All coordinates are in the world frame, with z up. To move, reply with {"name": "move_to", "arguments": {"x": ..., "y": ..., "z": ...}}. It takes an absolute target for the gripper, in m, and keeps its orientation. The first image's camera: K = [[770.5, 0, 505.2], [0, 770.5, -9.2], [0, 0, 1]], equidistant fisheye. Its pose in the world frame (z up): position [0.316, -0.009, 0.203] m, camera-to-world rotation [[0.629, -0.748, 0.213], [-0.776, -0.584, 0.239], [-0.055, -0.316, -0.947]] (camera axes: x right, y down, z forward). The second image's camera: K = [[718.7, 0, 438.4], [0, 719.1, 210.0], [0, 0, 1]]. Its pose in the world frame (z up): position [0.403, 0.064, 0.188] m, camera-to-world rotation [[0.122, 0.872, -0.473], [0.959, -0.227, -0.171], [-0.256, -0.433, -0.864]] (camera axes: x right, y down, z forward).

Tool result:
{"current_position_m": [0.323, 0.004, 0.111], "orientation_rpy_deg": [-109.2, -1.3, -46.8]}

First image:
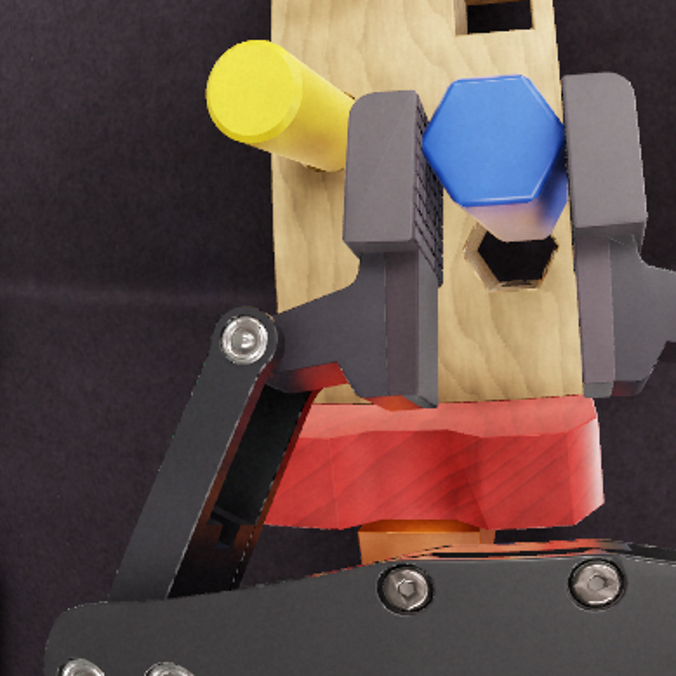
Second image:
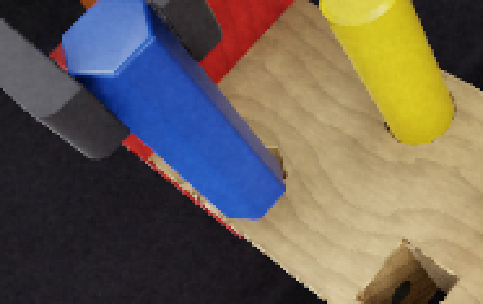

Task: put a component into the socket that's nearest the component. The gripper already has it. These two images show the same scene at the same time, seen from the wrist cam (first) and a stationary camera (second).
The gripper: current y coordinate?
0.004

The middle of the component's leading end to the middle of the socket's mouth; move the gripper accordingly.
{"name": "move_to", "arguments": {"x": 0.315, "y": 0.000, "z": 0.104}}

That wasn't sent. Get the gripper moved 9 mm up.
{"name": "move_to", "arguments": {"x": 0.323, "y": 0.004, "z": 0.120}}
